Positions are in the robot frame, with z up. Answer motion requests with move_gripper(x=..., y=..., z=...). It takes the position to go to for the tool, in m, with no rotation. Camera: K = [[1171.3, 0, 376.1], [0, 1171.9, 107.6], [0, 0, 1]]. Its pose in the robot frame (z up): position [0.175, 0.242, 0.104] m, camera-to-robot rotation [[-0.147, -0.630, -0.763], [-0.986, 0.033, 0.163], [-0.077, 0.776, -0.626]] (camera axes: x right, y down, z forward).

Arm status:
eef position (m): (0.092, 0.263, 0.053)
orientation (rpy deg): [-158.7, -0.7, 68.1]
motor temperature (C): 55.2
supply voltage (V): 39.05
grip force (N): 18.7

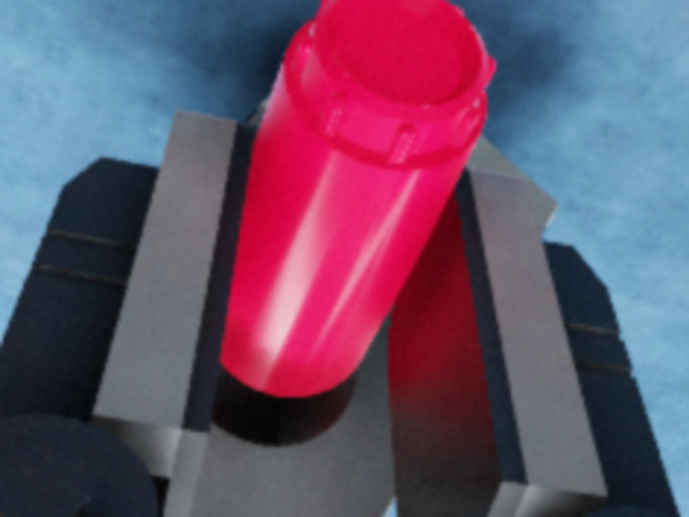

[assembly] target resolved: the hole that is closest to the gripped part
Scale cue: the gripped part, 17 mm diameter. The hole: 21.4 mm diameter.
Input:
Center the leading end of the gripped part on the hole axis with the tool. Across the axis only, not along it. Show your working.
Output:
Now at (0.092, 0.263, 0.053)
Move by (0.001, 0.001, 0.002)
x: 0.092 + 0.001 = 0.093
y: 0.263 + 0.001 = 0.264
z: 0.053 + 0.002 = 0.055
So: move_gripper(x=0.093, y=0.264, z=0.055)
